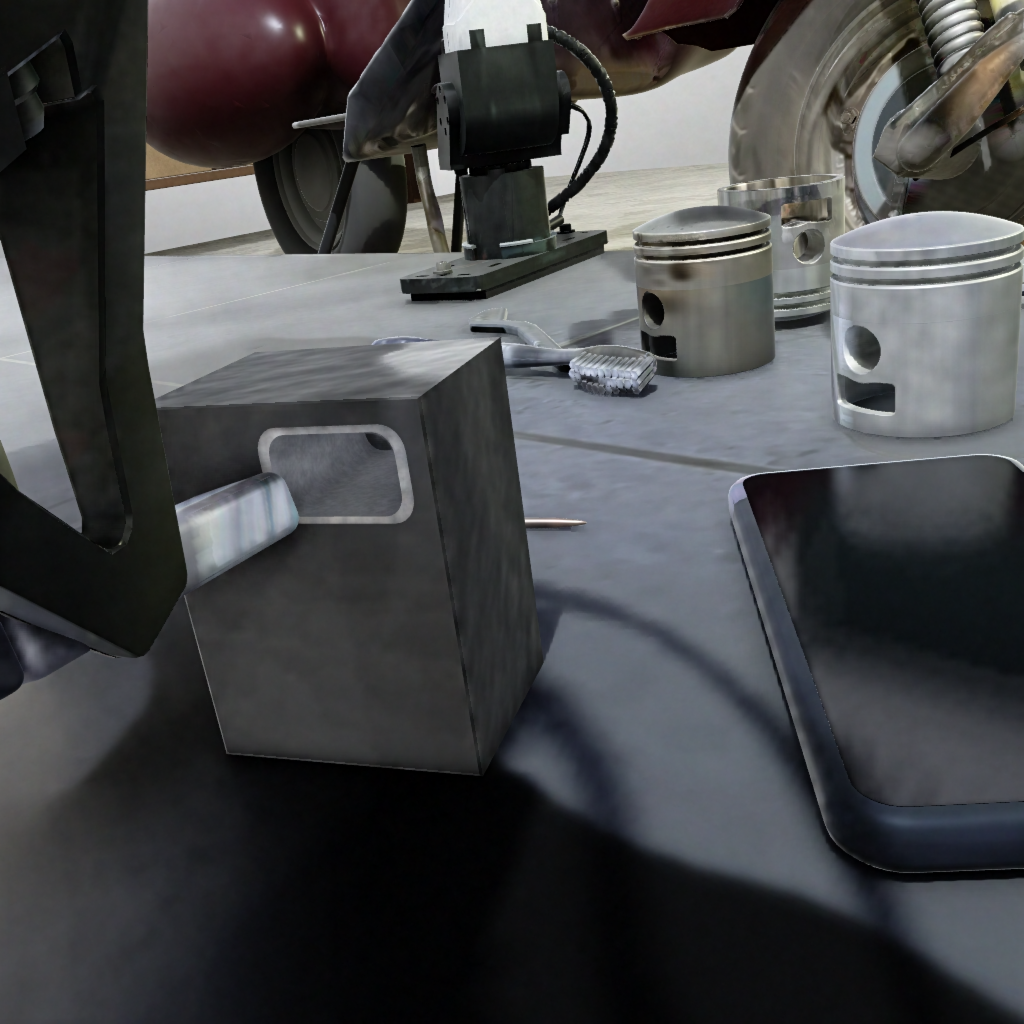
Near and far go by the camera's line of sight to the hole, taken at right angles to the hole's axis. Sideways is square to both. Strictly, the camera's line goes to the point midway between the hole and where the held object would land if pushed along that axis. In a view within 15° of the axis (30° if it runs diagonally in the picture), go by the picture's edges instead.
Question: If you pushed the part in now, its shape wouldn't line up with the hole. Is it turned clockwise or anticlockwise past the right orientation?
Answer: It's turned anticlockwise past it.
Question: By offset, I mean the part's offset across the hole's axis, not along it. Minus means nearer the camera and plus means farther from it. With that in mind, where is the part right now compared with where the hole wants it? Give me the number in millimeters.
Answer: +15.3 mm
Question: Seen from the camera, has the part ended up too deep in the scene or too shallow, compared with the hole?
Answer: Too deep
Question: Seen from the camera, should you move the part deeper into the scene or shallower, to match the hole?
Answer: Shallower
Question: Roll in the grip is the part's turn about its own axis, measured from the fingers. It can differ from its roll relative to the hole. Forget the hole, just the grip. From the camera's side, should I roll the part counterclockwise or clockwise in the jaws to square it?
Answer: clockwise
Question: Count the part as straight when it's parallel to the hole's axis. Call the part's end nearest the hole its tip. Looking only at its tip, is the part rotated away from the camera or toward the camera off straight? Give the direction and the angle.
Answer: Away from the camera, 3°
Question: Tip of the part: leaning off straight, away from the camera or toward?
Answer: Away
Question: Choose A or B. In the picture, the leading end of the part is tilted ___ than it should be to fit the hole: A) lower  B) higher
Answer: A
